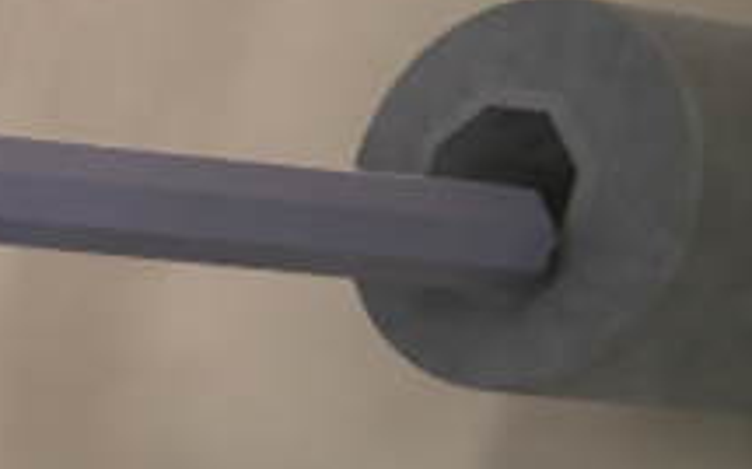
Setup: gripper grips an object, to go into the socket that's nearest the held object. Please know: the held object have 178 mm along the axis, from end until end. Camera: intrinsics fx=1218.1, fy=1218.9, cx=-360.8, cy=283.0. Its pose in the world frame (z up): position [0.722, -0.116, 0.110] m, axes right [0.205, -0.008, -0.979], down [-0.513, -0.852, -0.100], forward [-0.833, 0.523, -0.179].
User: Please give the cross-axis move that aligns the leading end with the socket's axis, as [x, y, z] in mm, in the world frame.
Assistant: [-1.3, 4.8, 0.0]
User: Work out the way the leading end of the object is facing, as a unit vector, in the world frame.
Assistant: [0.07, -0.03, -1.00]
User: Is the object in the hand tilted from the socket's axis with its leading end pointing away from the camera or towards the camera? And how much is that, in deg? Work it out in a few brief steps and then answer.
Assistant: If it were straight, the object would be seen about 44° from end-on
It's seen about 49° from end-on
Its tail end leans 49 - 44 = 5° away from the camera, so its leading end points towards the camera
So: 5° towards
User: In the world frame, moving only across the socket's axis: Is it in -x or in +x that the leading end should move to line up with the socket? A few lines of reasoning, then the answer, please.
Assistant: Move down in the image ≈ -2.8 mm, along [-0.65, -0.76, 0.00]
Move away from the camera ≈ 4.1 mm, along [-0.76, 0.65, 0.00]
x: -2.8 × -0.65 + 4.1 × -0.76 = -1.3 mm
So: -x
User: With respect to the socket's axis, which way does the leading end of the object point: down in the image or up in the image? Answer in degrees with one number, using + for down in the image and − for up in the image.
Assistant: -1
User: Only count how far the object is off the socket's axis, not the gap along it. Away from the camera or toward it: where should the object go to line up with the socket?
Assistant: Away from it
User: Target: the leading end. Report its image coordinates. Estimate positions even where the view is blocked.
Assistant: (517, 240)
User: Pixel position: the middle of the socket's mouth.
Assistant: (491, 193)
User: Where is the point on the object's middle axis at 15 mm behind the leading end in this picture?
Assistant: (301, 218)
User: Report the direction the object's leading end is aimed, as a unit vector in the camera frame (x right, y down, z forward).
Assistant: [0.99, 0.09, 0.10]
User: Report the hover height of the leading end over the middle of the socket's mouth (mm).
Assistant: 1.4
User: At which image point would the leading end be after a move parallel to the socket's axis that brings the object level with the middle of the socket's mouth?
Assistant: (535, 242)
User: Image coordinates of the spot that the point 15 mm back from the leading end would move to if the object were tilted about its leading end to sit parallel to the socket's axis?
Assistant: (314, 214)
